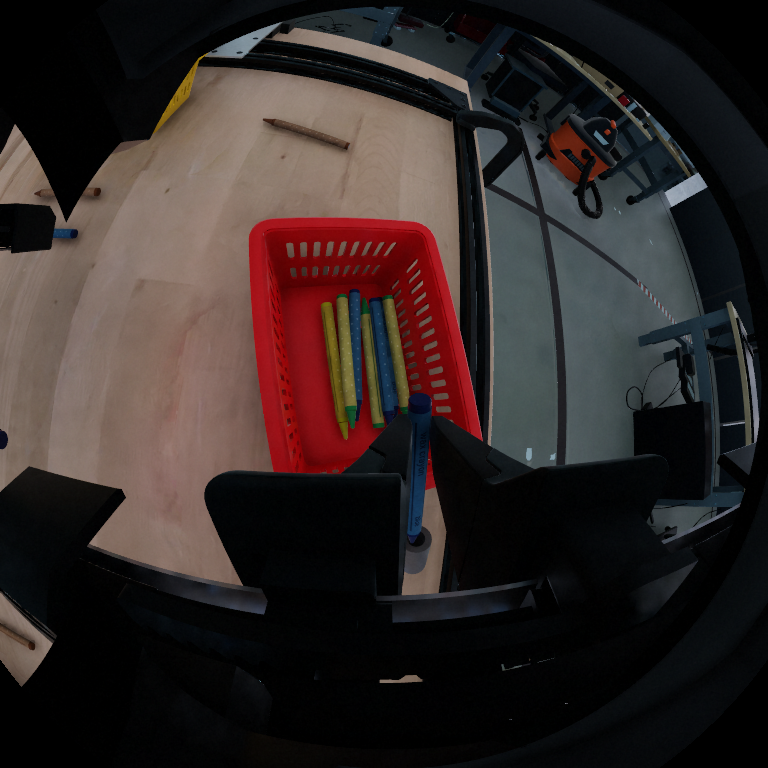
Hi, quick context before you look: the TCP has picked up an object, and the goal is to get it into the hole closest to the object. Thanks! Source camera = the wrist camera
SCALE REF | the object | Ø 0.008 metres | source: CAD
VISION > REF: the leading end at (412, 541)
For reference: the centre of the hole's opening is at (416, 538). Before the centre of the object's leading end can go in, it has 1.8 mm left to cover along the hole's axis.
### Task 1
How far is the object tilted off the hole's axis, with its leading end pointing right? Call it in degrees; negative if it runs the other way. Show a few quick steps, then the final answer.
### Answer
Leading end at (412, 541)
50 mm back along its center line: (415, 482)
If it were straight, that would be at (417, 493)
The difference has a component of 3.2 px left
At about 2.51 px/mm, that's 3.2 / 2.51 = 1.3 mm
Its back end leans asin(1.3 / 50) = 1° that way, so its leading end points right
Answer: +1
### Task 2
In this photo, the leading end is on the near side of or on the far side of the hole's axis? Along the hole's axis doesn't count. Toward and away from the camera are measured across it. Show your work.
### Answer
Leading end at (412, 541), hole at (416, 538)
Gap along the axis ≈ 1.8 mm
Pushed straight in, it lands at (411, 543)
Its miss has a component of 5.0 px to the near side
Scale that way ≈ 1.7 px/mm
Offset = 5.0 / 1.7 = 2.9 mm
Answer: near side
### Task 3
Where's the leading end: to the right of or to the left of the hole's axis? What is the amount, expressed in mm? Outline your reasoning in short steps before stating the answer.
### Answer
Leading end at (412, 541), hole at (416, 538)
Gap along the axis ≈ 1.8 mm
Pushed straight in, it lands at (411, 543)
Its miss has a component of 3.6 px left
Scale that way ≈ 1.9 px/mm
Offset = 3.6 / 1.9 = 1.9 mm
Answer: left, 1.9 mm
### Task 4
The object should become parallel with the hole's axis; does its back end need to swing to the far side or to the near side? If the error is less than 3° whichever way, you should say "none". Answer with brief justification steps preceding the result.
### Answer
Leading end at (412, 541)
50 mm back along its center line: (415, 482)
If it were straight, that would be at (417, 493)
The difference has a component of 11.1 px to the far side
At about 2.1 px/mm, that's 11.1 / 2.1 = 5.3 mm
Its back end leans asin(5.3 / 50) = 6° that way, so its leading end points to the near side
Answer: near side
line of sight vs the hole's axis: 23°
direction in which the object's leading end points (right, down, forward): [0.03, 0.83, 0.55]
